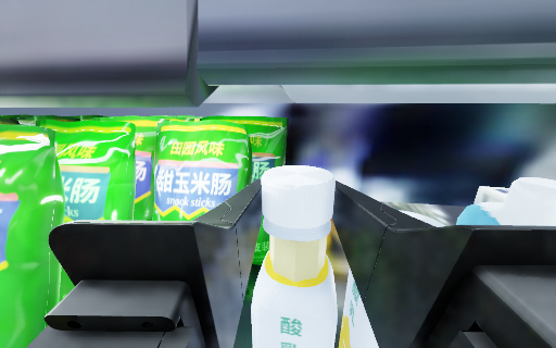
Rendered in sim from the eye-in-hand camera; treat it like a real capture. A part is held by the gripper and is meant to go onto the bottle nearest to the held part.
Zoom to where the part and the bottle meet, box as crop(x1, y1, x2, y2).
crop(240, 150, 350, 260)
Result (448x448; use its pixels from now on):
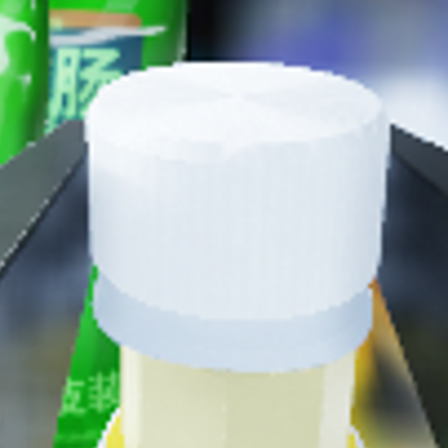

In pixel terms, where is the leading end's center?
(231, 287)

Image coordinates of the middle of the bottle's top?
(237, 306)

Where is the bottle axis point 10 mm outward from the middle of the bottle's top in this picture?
(240, 238)

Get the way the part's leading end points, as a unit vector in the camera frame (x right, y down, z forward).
[0.00, 0.96, 0.28]

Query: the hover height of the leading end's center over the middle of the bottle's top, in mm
2.7

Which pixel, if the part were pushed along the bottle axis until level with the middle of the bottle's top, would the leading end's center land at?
(230, 305)

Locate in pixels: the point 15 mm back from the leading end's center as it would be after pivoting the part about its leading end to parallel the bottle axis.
(235, 182)

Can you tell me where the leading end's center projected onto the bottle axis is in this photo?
(238, 288)

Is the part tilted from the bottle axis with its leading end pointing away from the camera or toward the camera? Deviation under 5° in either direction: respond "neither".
neither

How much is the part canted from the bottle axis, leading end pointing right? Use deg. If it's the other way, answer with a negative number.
1

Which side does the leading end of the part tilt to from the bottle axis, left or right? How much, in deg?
1° right
